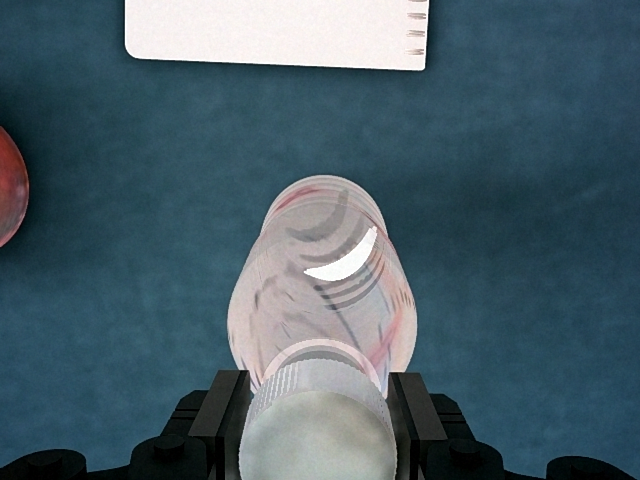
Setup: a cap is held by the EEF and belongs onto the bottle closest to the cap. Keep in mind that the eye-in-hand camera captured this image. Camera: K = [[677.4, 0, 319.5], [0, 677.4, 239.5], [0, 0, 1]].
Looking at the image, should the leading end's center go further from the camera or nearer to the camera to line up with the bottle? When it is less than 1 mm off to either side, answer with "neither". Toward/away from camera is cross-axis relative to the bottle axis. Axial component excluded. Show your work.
Leading end at (318, 427), bottle at (320, 396)
Gap along the axis ≈ 24.0 mm
Pushed straight on, it lands at (319, 380)
Its miss has a component of 15.8 px nearer to the camera
Scale that way ≈ 3.51 px/mm
Offset = 15.8 / 3.51 = 4.5 mm
Answer: further

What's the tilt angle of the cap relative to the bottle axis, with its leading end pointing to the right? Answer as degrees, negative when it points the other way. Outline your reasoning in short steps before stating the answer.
Leading end at (318, 427)
10 mm back along its center line: (318, 447)
If it were straight, that would be at (318, 451)
The difference has a component of 0.1 px to the right
At about 4.71 px/mm, that's 0.1 / 4.71 = 0.0 mm
Its back end leans asin(0.0 / 10) = 0° that way
Answer: 0

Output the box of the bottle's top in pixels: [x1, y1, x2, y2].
[259, 340, 381, 450]

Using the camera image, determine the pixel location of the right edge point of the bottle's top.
(381, 398)

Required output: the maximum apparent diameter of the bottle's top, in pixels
122 px

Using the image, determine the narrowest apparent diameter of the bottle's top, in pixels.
111 px

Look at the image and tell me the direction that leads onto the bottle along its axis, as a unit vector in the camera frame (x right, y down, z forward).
[0.01, -0.24, 0.97]

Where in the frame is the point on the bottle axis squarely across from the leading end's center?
(319, 445)
